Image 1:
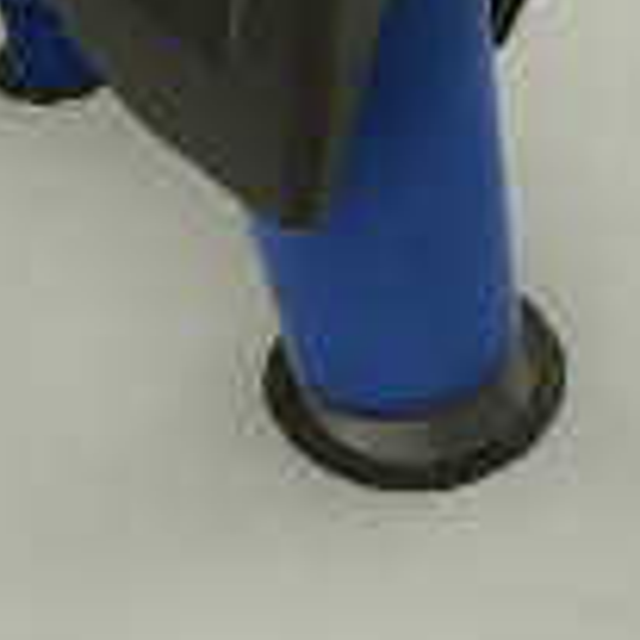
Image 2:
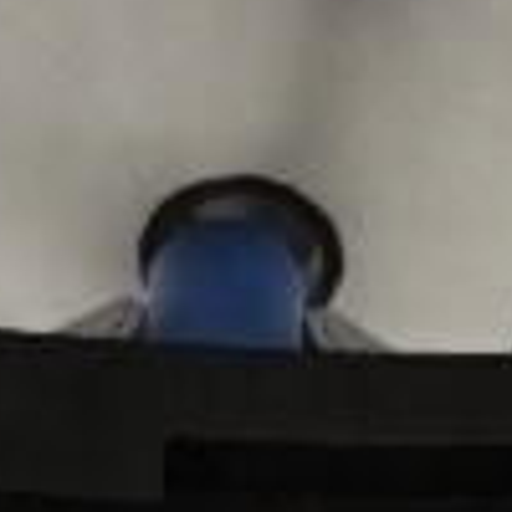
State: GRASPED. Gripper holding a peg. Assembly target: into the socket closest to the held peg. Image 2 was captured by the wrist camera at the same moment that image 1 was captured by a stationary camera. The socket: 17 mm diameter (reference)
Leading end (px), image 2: (225, 286)
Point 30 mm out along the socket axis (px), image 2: (236, 421)
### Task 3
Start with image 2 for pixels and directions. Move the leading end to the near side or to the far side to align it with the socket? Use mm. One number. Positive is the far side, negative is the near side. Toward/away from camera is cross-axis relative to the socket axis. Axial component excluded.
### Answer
-0.2
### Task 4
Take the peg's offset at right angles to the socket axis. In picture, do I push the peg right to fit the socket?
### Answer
Yes
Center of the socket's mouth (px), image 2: (242, 263)
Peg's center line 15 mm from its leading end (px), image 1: (366, 160)
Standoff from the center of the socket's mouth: 4.7 mm
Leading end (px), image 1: (404, 340)
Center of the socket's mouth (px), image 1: (416, 367)
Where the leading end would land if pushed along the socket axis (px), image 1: (405, 382)
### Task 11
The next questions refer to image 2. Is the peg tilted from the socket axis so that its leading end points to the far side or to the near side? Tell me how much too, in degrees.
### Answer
Far side, 10°
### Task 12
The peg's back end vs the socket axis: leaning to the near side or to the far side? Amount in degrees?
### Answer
Near side, 10°
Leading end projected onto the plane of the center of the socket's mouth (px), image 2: (226, 263)
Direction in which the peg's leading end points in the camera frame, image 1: [0.17, 0.62, 0.77]
